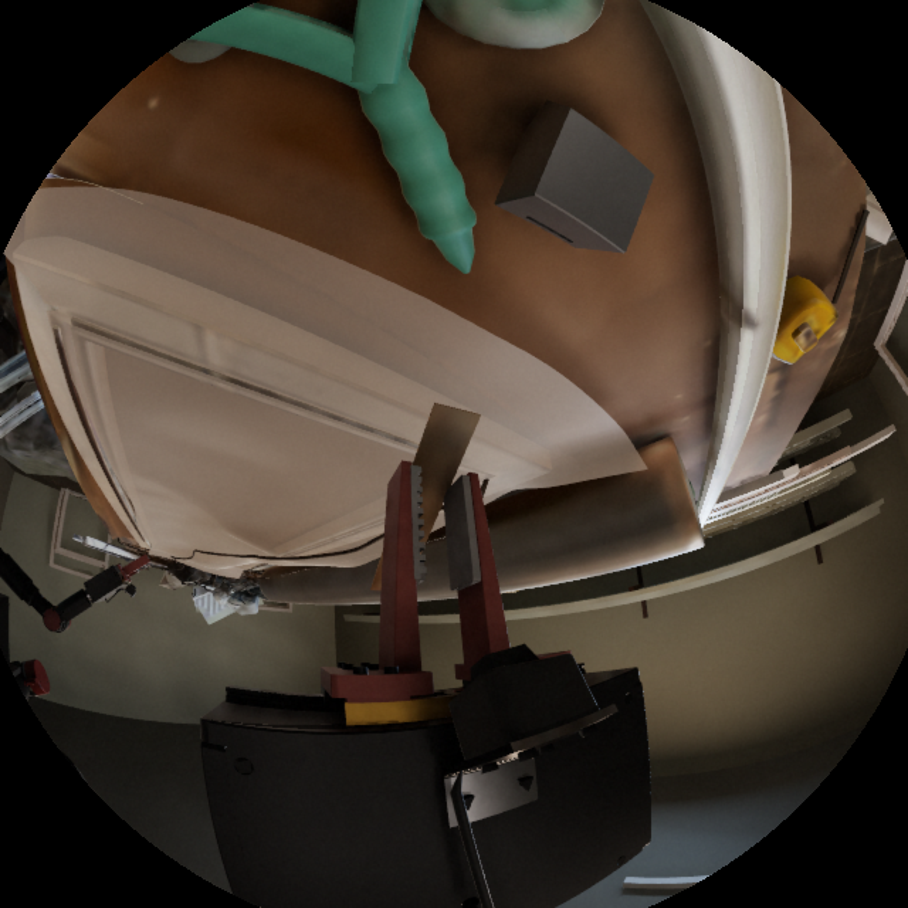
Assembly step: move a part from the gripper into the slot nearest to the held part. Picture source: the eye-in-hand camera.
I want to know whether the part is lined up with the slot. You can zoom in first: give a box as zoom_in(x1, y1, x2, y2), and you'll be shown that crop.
zoom_in(250, 0, 750, 500)
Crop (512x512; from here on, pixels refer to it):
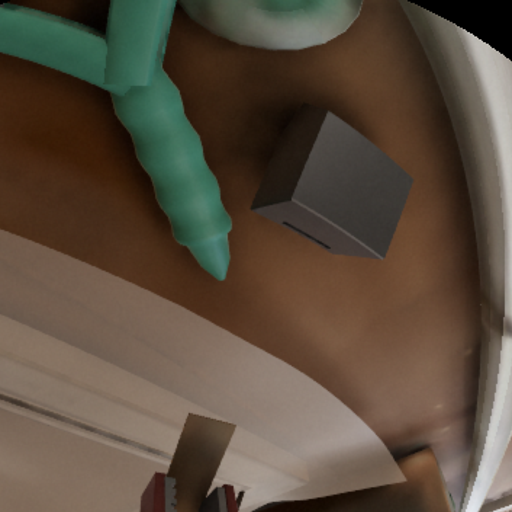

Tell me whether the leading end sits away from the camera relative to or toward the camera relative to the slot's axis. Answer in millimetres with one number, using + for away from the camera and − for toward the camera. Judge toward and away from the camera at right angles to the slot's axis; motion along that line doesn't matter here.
-9.8

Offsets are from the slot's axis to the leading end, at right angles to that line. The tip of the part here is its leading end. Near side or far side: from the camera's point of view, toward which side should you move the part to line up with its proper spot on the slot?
Far side

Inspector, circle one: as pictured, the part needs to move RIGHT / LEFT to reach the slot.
Right

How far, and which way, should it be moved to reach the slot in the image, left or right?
6.2 mm right

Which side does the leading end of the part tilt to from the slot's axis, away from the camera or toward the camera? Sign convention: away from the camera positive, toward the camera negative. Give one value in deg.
+1

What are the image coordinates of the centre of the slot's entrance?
(307, 235)

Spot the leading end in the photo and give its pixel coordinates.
(213, 419)

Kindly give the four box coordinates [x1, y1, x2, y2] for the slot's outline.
[280, 221, 331, 248]

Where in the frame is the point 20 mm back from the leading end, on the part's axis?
(194, 467)

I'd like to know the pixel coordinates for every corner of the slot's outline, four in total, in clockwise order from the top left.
(280, 222), (285, 221), (331, 248), (326, 248)

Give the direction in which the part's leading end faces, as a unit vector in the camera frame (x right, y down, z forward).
[0.35, -0.83, -0.43]

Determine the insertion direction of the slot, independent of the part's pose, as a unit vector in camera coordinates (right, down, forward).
[0.34, -0.83, -0.44]

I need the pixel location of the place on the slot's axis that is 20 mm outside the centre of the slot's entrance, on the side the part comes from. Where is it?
(286, 285)

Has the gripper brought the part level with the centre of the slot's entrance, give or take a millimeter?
no

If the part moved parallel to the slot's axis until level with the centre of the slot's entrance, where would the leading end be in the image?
(292, 221)

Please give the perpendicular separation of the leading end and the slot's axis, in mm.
11.6 mm
